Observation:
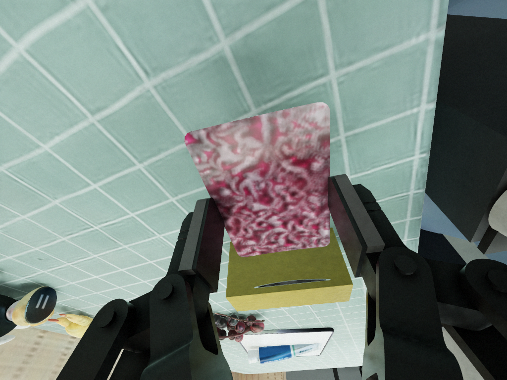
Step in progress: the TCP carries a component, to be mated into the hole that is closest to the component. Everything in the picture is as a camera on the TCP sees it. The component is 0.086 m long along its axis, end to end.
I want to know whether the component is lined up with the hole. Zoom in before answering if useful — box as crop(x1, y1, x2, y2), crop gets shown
crop(160, 50, 470, 360)
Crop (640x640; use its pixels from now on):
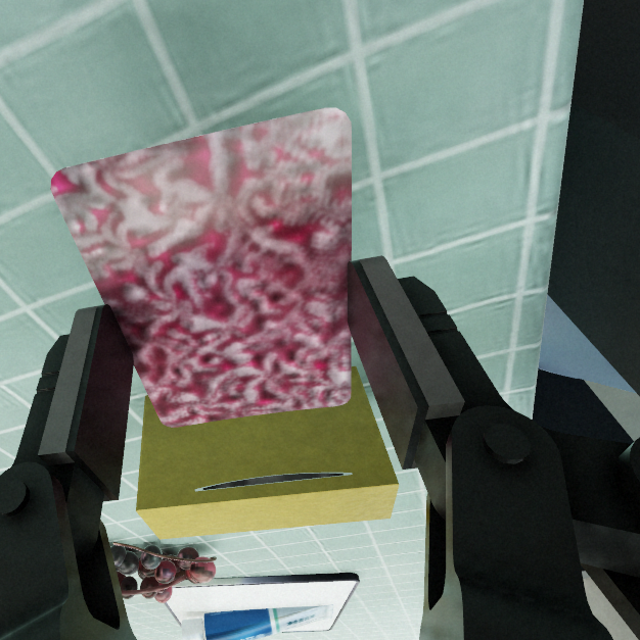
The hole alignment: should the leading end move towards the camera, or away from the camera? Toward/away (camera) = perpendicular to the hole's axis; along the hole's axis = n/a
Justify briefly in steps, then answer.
Leading end at [254, 416], hole at [271, 479]
Gap along the axis ≈ 65.0 mm
Pushed straight in, it lands at [274, 498]
Its miss has a component of 19.1 px towards the camera
Scale that way ≈ 2.52 px/mm
Offset = 19.1 / 2.52 = 7.6 mm
=> Away
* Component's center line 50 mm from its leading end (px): [225, 291]
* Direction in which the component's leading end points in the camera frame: [0.22, 0.76, 0.61]
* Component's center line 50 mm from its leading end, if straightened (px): [227, 302]
